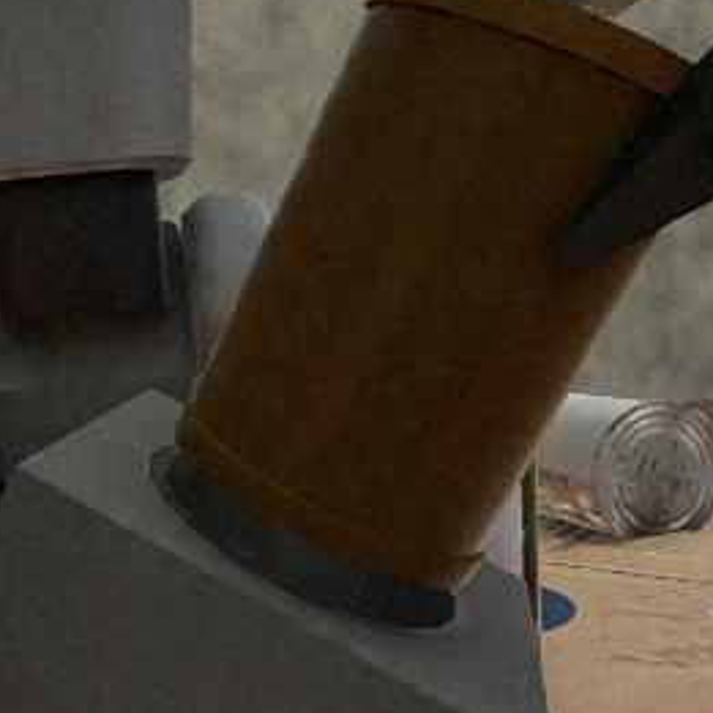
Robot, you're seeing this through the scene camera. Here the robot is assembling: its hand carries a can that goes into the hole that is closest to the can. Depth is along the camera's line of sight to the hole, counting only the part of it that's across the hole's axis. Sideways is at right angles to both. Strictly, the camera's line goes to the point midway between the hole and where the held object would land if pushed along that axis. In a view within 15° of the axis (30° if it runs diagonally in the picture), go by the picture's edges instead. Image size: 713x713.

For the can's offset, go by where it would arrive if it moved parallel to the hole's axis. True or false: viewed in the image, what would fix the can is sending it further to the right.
True
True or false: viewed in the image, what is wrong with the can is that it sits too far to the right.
False
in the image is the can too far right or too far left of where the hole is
too far left
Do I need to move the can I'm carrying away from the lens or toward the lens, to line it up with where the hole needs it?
I need to move it away from the lens.
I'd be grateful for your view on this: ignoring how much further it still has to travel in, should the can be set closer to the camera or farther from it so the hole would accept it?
farther
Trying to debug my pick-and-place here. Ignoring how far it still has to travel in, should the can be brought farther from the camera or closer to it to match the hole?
Farther
